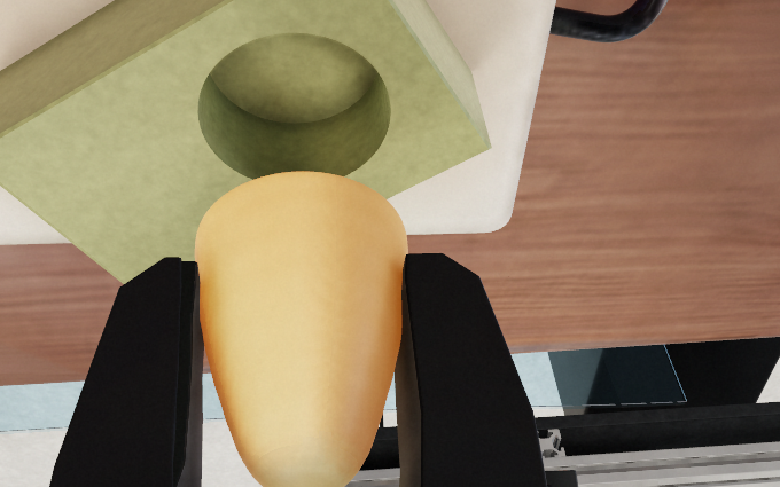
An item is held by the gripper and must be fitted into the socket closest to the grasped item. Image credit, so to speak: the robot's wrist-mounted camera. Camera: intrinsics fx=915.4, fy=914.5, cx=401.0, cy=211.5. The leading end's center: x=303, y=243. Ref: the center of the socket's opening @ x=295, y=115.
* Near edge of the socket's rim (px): x=293, y=32
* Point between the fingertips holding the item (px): x=301, y=283
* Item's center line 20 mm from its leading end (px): x=304, y=342
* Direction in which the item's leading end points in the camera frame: [-0.09, -0.73, 0.68]
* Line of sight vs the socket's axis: 37°
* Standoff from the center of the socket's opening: 29.1 mm
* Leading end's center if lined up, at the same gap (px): x=298, y=224
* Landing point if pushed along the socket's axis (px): x=299, y=133
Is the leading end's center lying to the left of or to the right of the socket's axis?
Right
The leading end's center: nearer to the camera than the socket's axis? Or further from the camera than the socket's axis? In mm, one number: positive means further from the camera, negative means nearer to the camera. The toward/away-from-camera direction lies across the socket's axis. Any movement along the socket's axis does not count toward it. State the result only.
4.3
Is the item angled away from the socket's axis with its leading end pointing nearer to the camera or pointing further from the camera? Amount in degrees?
3° nearer
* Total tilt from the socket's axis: 3°
